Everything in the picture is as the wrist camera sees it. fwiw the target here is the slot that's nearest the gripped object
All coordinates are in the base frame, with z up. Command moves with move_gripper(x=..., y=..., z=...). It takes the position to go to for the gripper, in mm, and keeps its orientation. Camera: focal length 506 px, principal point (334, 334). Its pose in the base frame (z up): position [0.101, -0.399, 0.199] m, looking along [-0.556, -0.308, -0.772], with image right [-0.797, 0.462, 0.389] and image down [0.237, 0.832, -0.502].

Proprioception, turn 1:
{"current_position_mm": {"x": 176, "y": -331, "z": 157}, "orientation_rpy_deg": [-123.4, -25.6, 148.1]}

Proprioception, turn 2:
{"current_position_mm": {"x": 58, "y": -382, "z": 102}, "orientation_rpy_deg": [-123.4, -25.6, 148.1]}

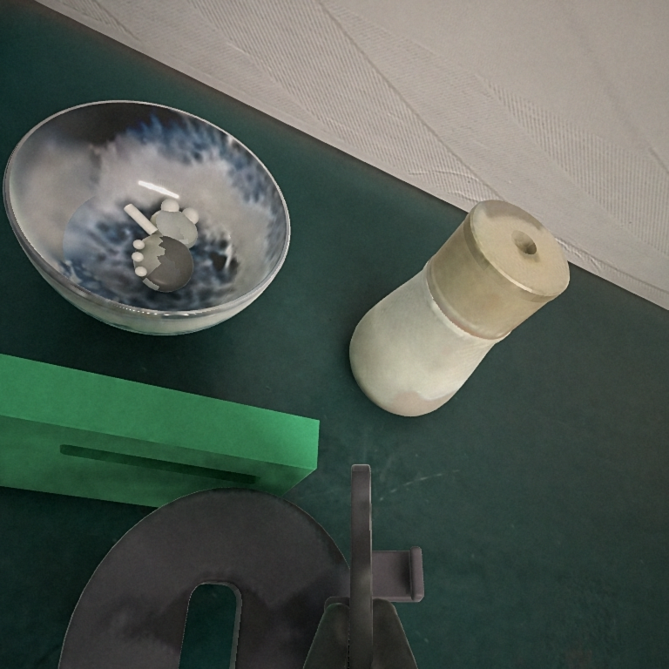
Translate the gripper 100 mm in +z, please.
move_gripper(x=58, y=-382, z=202)
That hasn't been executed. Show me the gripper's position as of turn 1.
{"x": 176, "y": -331, "z": 157}
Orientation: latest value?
[-123.4, -25.6, 148.1]
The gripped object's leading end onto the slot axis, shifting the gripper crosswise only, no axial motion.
move_gripper(x=81, y=-397, z=101)
